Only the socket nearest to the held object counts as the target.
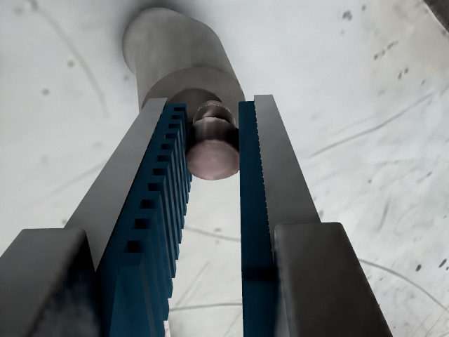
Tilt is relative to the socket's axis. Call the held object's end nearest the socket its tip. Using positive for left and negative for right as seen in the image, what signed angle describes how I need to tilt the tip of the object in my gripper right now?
13°
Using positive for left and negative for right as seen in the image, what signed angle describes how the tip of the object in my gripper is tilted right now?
-13°
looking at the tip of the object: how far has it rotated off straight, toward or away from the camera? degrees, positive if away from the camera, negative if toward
-4°
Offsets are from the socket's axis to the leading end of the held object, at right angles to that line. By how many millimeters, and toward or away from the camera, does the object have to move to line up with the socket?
4.5 mm away from the camera.
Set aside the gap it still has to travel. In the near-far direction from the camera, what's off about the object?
It's too near the camera.
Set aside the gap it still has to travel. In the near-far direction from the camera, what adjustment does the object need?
Move it farther from the camera.
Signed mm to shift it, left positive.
4.2 mm
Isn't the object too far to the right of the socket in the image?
Yes
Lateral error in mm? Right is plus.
4.2 mm
